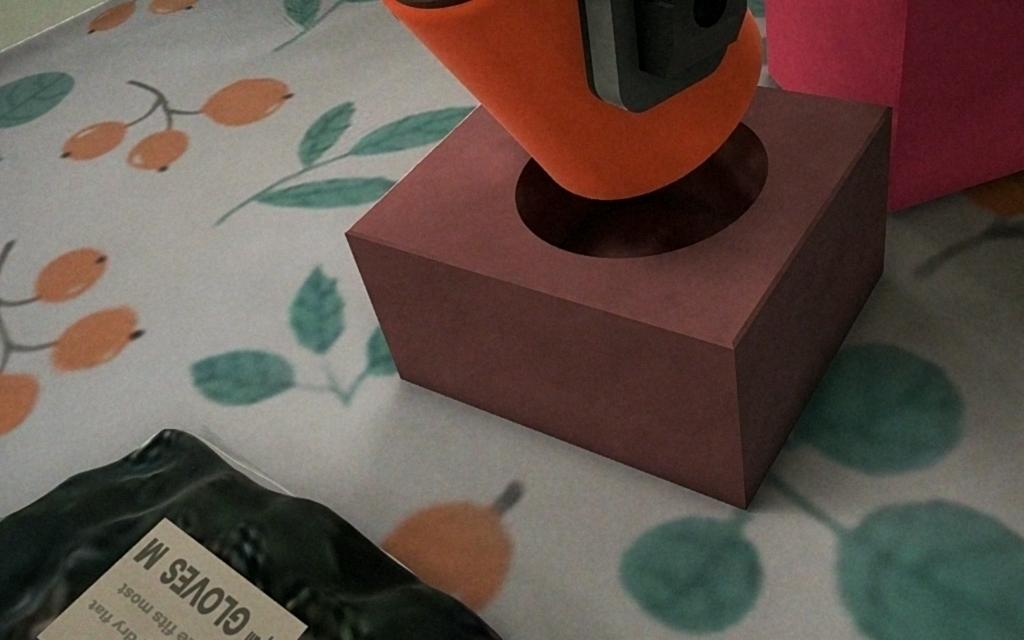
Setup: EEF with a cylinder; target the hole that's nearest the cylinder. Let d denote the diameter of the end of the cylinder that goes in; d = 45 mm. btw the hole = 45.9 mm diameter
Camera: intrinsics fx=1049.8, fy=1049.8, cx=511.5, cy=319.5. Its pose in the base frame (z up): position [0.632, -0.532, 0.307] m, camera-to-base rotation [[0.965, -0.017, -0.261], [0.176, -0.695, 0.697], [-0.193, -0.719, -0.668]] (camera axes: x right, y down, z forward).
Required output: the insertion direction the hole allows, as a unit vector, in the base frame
[0.00, 0.00, -1.00]

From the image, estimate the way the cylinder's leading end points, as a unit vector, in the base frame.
[0.30, 0.31, -0.90]

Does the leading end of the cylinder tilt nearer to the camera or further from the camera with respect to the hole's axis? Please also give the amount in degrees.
16 deg further

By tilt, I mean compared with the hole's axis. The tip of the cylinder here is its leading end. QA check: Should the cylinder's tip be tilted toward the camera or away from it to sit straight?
The tip should be tilted 16° toward the camera.

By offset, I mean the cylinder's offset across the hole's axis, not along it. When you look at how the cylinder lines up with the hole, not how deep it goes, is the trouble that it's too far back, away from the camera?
Yes

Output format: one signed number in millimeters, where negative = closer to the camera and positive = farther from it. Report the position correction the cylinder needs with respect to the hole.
-9.6

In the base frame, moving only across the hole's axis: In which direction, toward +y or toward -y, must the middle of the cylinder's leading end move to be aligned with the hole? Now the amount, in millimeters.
10.0 mm -y

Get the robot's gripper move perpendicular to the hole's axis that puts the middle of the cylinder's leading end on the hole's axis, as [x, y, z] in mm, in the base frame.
[-1.6, -10.0, 0.0]

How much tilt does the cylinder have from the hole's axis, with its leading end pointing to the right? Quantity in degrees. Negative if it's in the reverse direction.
21
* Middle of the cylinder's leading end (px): [646, 94]
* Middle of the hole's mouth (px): [638, 174]
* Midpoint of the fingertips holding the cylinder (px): [543, 15]
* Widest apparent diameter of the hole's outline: 256 px
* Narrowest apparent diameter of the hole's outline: 150 px
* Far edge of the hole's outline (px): [630, 106]
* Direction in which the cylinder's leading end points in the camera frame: [0.52, 0.42, 0.74]
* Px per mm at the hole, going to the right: 5.6
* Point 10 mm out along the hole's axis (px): [632, 127]
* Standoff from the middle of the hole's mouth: 10.2 mm
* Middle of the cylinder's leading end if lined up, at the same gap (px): [632, 126]
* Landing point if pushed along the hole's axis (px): [652, 141]
